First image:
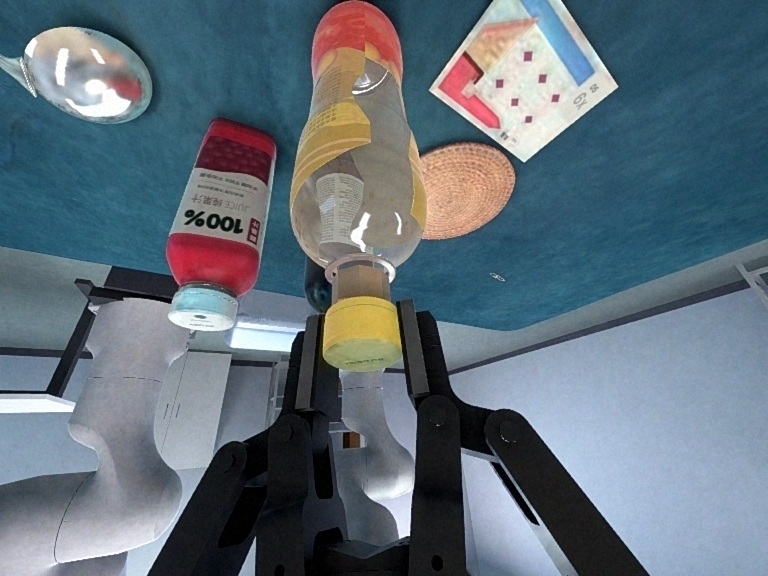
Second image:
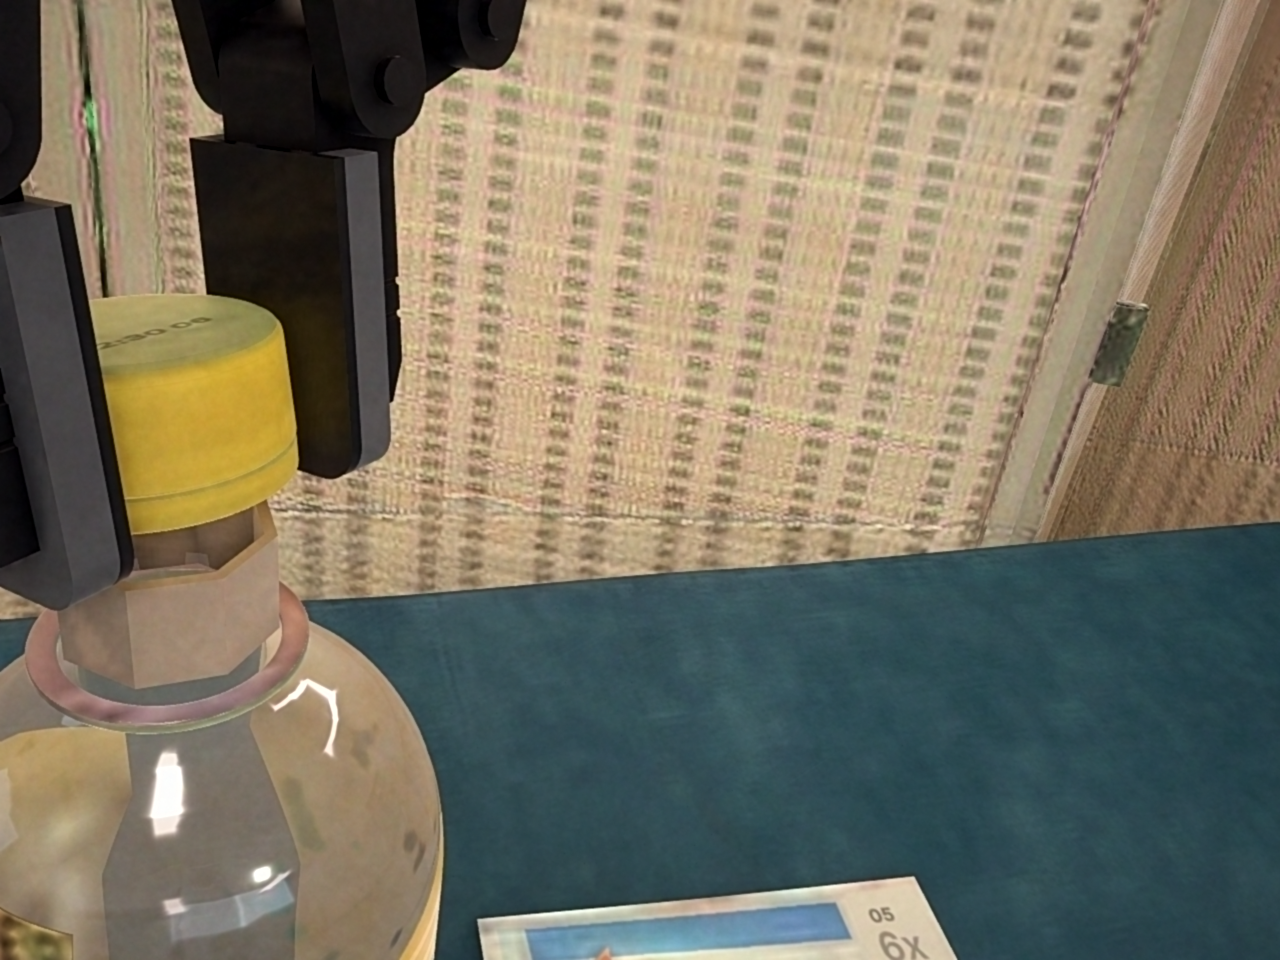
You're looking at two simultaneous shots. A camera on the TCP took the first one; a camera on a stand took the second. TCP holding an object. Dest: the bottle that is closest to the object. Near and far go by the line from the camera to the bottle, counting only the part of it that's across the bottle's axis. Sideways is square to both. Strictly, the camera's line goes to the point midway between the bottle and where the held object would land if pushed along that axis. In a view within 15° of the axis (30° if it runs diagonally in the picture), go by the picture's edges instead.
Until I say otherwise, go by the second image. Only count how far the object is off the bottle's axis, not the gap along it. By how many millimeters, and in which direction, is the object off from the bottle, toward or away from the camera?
2 mm away from the camera

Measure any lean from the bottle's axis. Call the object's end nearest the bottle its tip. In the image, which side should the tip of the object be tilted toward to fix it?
Left

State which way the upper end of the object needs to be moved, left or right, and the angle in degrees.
Right, 4 degrees

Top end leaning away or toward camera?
away

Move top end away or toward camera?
toward
